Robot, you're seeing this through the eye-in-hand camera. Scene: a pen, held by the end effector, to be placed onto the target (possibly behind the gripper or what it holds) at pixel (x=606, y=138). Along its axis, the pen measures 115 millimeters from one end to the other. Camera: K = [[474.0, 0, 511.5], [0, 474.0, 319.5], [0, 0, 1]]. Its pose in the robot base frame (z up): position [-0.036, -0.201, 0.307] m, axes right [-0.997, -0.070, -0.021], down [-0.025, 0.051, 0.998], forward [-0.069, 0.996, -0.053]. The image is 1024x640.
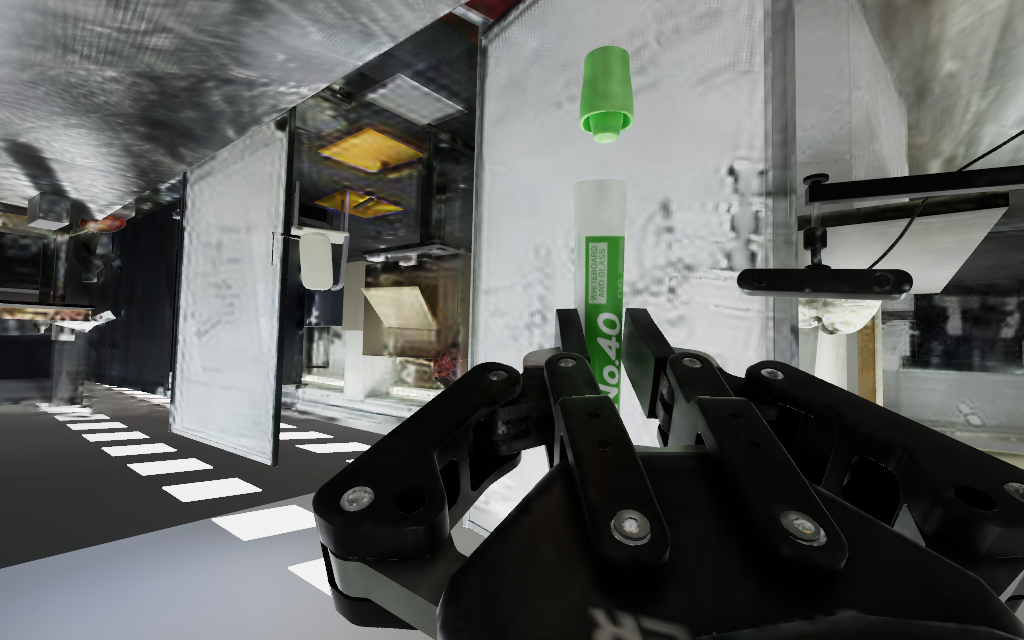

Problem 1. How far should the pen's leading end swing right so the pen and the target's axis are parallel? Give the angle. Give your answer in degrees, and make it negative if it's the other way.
0
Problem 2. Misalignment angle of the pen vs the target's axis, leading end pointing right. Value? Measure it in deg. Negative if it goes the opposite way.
0
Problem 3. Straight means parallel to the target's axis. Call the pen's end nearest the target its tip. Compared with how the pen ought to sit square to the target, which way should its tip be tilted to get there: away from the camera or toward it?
Away from the camera
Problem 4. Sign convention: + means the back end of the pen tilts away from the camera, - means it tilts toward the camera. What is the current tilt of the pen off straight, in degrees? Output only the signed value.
+11
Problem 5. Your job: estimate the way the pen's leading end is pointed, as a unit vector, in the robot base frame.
[0.04, -0.18, -0.98]
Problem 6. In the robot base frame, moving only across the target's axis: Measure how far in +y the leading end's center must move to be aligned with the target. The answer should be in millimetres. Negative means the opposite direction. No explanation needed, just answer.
0
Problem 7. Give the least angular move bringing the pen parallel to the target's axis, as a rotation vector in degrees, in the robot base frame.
[10, 2, 0]
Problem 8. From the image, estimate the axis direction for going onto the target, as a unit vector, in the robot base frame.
[0.00, 0.00, -1.00]
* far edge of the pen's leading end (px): [600, 187]
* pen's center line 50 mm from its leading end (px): [597, 326]
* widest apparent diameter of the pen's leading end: 54 px
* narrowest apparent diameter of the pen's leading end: 8 px
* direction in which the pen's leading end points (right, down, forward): [-0.01, -0.99, -0.13]
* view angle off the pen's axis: 81 deg
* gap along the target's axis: 16 mm
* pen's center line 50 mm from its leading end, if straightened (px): [598, 328]
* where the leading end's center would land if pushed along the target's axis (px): [600, 138]
